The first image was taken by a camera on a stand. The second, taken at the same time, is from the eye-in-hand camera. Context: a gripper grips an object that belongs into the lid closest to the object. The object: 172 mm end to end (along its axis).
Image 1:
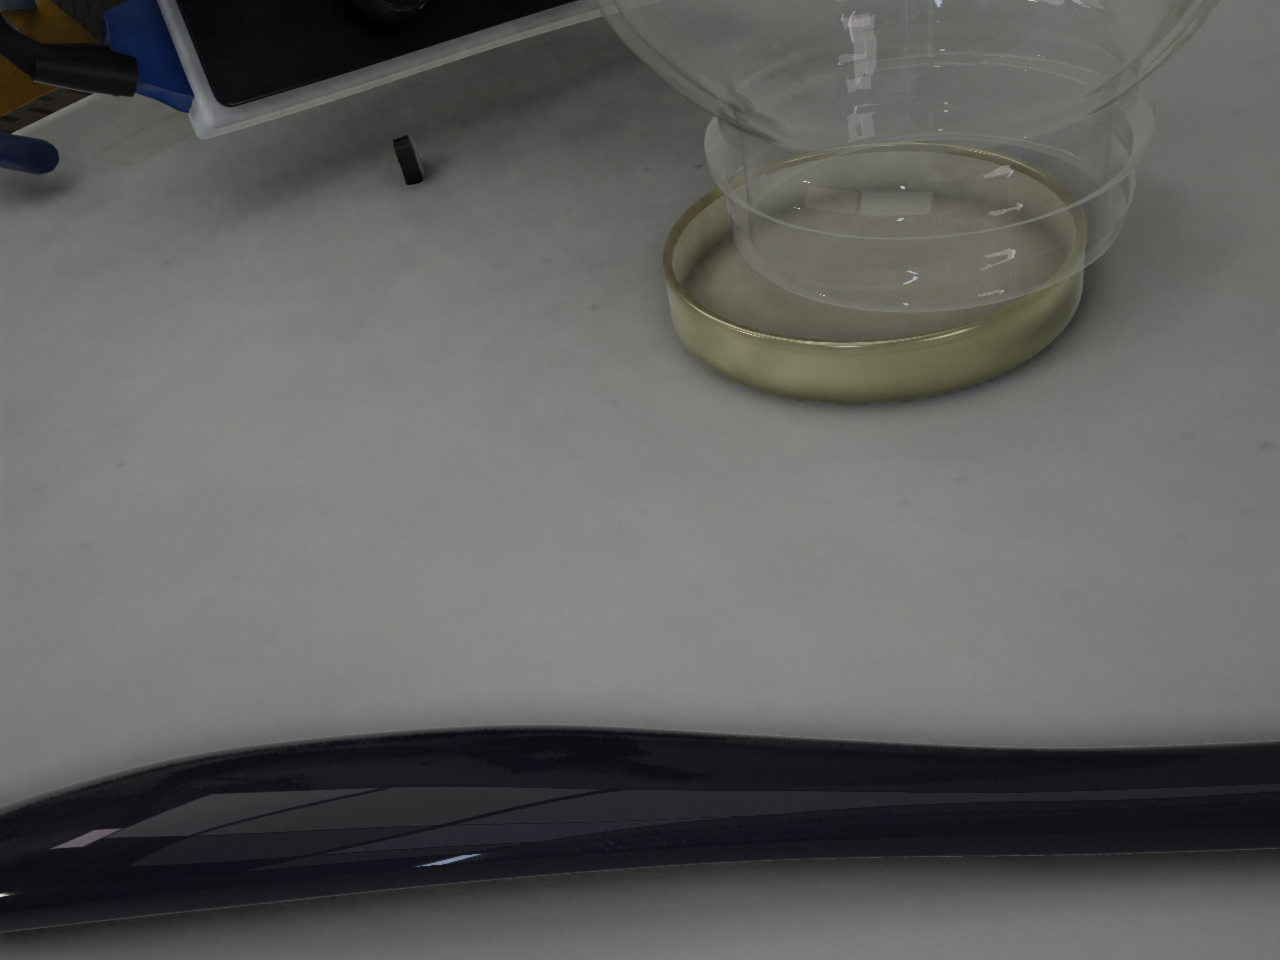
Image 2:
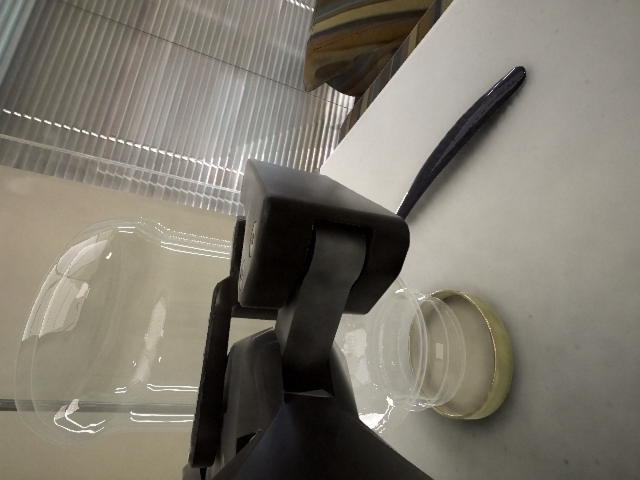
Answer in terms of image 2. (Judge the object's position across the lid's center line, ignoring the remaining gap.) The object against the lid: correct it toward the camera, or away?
toward the camera

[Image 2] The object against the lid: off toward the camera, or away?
away

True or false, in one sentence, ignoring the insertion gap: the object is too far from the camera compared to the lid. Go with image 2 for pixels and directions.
True, it is too far from the camera.
